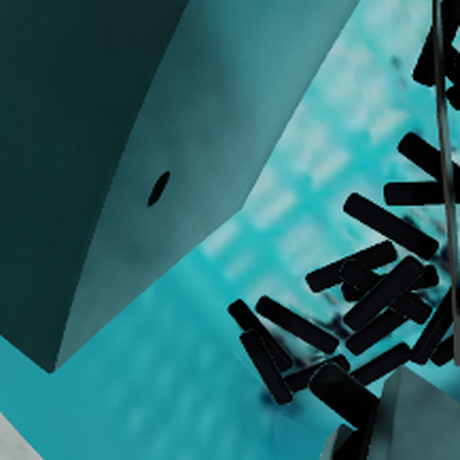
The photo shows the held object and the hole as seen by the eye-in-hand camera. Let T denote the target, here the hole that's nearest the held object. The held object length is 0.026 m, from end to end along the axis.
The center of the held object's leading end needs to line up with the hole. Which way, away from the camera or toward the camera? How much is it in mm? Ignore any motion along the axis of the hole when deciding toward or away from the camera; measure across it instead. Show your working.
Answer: Leading end at (315, 372), hole at (158, 189)
Gap along the axis ≈ 32.9 mm
Pushed straight in, it lands at (114, 240)
Its miss has a component of 8.7 px toward the camera
Scale that way ≈ 2.21 px/mm
Offset = 8.7 / 2.21 = 3.9 mm
Answer: 3.9 mm away

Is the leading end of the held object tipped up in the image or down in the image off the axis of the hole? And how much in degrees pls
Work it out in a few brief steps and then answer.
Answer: Leading end at (315, 372)
10 mm back along its center line: (373, 418)
If it were straight, that would be at (378, 409)
The difference has a component of 9.6 px down in the image
At about 7.32 px/mm, that's 9.6 / 7.32 = 1.3 mm
Its tail end leans asin(1.3 / 10) = 7° that way, so its leading end points up in the image
Answer: 7° up

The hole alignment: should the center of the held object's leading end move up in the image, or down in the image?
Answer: Up

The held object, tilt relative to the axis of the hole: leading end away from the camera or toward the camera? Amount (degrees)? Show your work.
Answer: If it were straight, the held object would be seen about 96° from end-on
It's seen about 93° from end-on
Its tail end leans 96 - 93 = 3° toward the camera, so its leading end points away from the camera
Answer: 3° away
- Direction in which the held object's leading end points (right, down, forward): [-0.77, -0.63, 0.04]
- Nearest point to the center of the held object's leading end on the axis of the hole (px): (349, 312)
